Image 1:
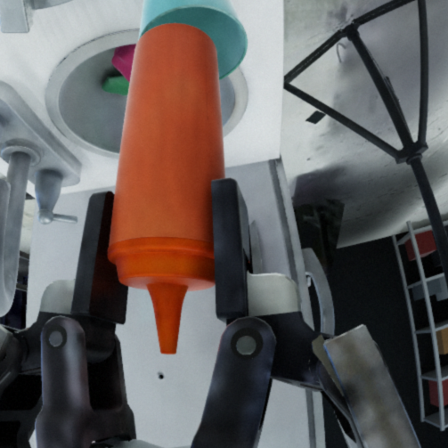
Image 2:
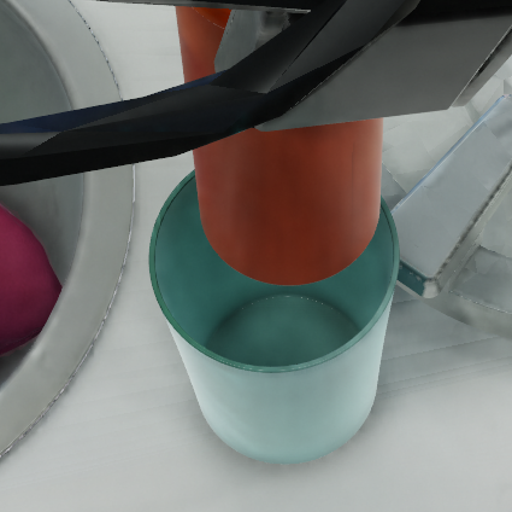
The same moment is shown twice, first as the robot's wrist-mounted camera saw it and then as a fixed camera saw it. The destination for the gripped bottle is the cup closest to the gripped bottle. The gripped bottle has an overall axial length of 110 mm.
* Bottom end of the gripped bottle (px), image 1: (175, 53)
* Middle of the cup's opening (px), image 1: (193, 50)
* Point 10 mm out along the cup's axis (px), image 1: (195, 66)
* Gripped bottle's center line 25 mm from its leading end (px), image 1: (174, 99)
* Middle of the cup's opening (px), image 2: (273, 253)
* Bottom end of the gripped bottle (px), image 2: (289, 209)
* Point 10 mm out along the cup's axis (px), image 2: (271, 231)
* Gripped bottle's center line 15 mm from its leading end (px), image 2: (288, 168)
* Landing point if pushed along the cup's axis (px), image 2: (290, 217)
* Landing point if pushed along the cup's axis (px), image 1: (175, 47)

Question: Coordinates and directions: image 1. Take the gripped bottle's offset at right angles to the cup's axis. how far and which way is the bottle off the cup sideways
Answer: 7.4 mm left

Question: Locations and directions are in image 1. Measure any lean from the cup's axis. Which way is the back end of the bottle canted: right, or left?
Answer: It's canted left.

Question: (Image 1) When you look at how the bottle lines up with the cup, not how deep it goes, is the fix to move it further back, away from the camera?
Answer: Yes

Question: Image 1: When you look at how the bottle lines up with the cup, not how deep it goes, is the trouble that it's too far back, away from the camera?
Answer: No

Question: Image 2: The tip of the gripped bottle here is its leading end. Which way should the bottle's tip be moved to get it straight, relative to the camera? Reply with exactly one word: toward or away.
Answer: away

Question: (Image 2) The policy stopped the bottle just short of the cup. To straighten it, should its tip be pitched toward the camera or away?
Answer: Its tip should be pitched away from the camera.
